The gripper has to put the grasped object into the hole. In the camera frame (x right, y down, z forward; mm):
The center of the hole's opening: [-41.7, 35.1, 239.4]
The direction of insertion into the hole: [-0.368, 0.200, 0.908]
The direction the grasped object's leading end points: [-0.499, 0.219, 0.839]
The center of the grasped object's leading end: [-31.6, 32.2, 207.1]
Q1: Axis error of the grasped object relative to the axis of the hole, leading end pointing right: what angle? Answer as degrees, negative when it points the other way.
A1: -8

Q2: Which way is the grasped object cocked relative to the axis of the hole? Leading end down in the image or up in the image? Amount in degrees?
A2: 2 degrees down

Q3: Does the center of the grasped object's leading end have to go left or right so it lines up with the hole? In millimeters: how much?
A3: 2 mm right

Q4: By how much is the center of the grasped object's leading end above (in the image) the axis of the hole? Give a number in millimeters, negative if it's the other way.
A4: -4
